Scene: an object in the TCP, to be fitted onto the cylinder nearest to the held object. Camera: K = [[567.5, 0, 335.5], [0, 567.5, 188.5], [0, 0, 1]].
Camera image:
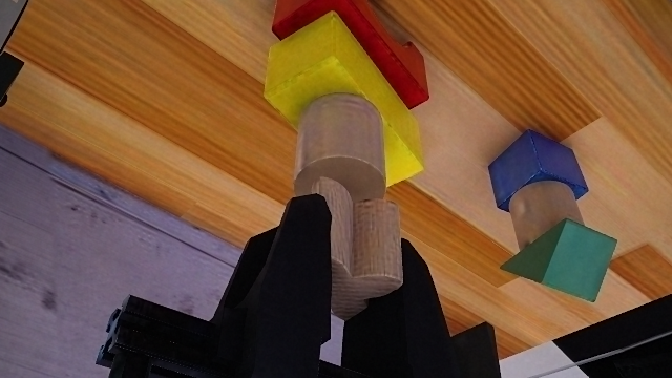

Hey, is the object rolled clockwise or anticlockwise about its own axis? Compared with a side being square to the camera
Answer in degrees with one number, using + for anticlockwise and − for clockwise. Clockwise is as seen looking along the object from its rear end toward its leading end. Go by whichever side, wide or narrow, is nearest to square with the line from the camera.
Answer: -24.4
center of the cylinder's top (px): (339, 189)
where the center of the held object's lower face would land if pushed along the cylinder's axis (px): (341, 176)
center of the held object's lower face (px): (341, 216)
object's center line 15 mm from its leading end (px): (339, 260)

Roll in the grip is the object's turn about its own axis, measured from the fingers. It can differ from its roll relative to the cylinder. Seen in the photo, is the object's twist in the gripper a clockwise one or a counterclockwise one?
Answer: It's a counterclockwise twist.

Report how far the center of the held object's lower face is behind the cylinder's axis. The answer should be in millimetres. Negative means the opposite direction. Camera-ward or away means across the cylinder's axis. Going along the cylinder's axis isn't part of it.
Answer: -6

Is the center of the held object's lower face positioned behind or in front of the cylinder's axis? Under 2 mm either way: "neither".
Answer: in front
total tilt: 0.9 degrees
